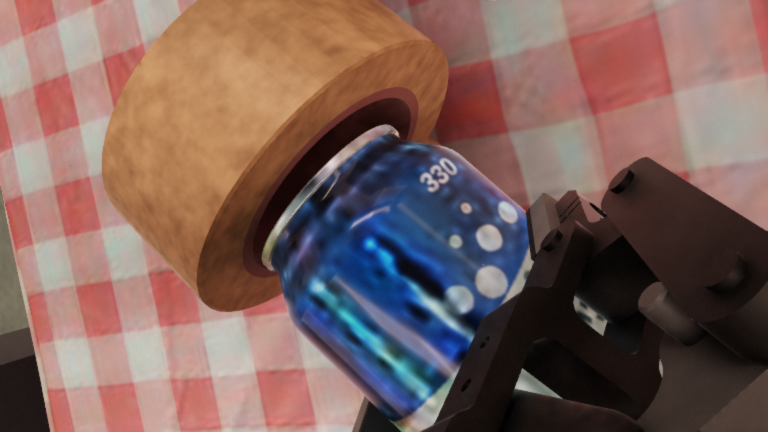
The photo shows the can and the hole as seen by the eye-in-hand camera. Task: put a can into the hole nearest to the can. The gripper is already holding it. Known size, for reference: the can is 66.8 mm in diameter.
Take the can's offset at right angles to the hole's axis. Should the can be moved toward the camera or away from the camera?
away from the camera

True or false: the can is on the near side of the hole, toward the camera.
True

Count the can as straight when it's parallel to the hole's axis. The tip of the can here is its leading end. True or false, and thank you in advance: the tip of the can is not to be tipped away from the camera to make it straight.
False

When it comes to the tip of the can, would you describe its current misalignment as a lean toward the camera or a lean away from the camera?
Toward
